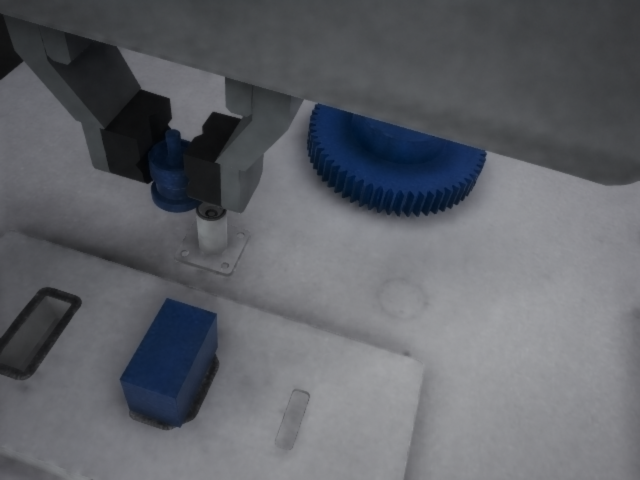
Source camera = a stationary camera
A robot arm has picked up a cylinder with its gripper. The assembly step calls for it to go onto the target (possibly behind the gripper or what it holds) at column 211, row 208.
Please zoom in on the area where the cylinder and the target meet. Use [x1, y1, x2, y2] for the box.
[110, 90, 250, 230]
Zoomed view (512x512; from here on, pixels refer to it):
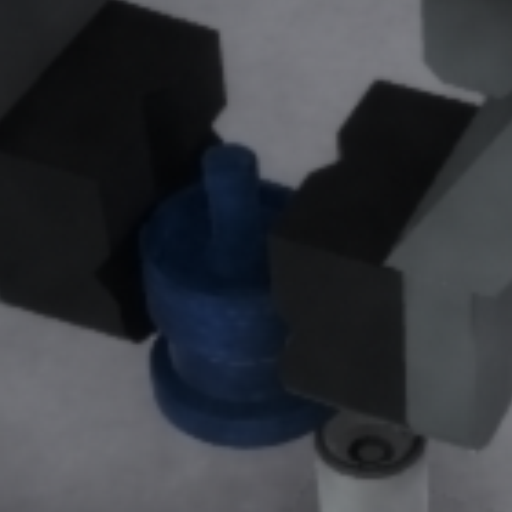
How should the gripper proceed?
Shift the cylinder 8.4 mm right and 5.6 mm to the near side. Then guide it straight on.
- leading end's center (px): [252, 384]
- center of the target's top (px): [370, 431]
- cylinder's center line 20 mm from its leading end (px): [230, 180]
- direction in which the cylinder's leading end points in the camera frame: [-0.12, 0.63, 0.76]
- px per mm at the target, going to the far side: 9.9
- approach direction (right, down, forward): [-0.12, 0.64, 0.76]
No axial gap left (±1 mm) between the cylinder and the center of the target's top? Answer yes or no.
yes
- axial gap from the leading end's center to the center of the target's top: 0.1 mm
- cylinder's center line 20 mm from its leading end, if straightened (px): [229, 179]
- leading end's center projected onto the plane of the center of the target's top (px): [252, 385]
